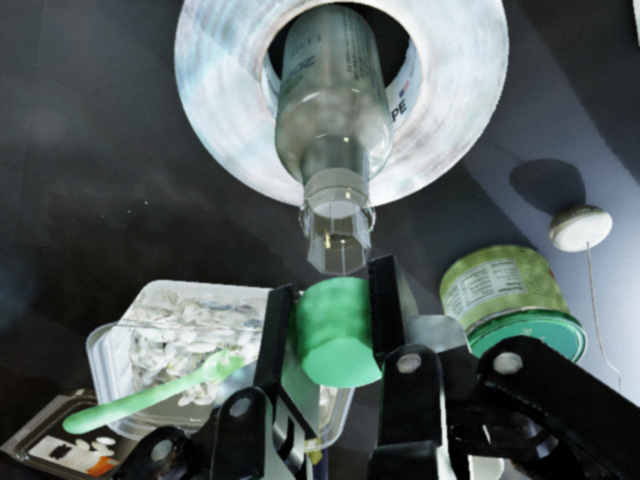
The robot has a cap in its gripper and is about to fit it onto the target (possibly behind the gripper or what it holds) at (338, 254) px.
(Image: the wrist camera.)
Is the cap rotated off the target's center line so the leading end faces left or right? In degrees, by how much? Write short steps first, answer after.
Leading end at [341, 306]
10 mm back along its center line: [344, 336]
If it were straight, that would be at [342, 335]
The difference has a component of 1.9 px right
At about 3.79 px/mm, that's 1.9 / 3.79 = 0.5 mm
Its tail end leans asin(0.5 / 10) = 3° that way, so its leading end points left
So: left, 3 degrees

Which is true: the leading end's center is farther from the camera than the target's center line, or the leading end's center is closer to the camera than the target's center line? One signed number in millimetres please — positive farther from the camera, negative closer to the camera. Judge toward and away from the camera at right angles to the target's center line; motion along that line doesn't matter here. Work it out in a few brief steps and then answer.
Leading end at [341, 306], target at [338, 254]
Gap along the axis ≈ 24.9 mm
Pushed straight on, it lands at [339, 245]
Its miss has a component of 8.3 px closer to the camera
Scale that way ≈ 2.33 px/mm
Offset = 8.3 / 2.33 = 3.6 mm
So: -3.6

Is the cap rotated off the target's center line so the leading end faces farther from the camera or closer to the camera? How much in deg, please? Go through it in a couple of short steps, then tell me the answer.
If it were straight, the cap would be seen about 49° from end-on
It's seen about 52° from end-on
Its tail end leans 52 - 49 = 3° farther from the camera, so its leading end points closer to the camera
So: closer, 3 degrees
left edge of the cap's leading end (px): [296, 310]
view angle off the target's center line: 43 degrees
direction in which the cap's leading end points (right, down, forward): [-0.05, -0.70, 0.71]
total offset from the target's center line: 3.6 mm
